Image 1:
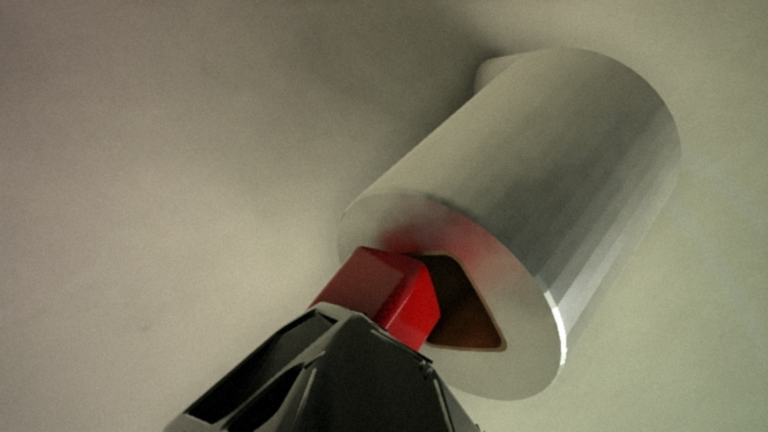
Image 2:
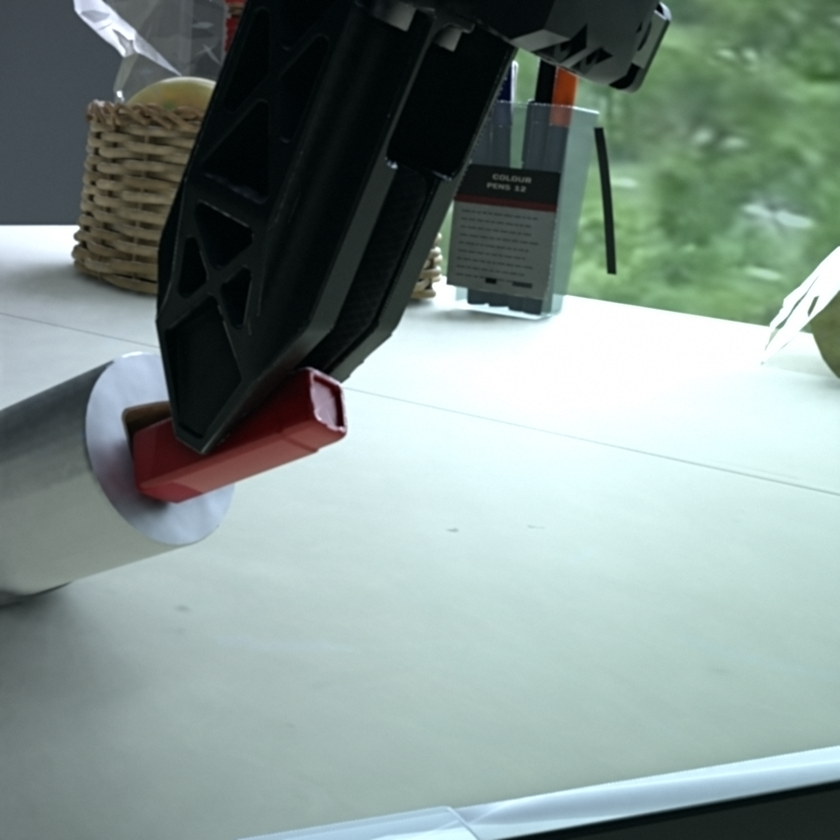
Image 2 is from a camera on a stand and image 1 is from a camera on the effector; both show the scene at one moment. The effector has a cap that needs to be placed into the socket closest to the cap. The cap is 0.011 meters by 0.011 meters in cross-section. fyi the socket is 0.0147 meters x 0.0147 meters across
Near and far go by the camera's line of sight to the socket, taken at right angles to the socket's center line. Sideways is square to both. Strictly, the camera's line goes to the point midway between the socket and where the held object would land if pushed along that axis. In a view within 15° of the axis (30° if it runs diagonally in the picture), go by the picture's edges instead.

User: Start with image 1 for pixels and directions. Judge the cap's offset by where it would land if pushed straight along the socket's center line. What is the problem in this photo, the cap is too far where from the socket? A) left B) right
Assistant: A
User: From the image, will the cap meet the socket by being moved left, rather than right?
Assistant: No
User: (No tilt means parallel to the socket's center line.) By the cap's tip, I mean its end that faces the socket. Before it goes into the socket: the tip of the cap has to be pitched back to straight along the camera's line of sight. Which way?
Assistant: Away from the lens
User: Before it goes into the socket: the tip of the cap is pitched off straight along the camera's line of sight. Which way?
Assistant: Toward the lens
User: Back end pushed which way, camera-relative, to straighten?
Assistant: Toward the camera.
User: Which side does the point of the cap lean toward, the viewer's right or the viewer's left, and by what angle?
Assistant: The viewer's left, 6°
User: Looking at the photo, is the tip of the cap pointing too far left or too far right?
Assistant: It's pointing too far left.
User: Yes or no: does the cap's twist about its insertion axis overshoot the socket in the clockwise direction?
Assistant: Yes
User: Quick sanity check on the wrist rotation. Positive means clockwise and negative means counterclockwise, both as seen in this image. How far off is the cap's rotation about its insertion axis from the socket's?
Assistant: 22°
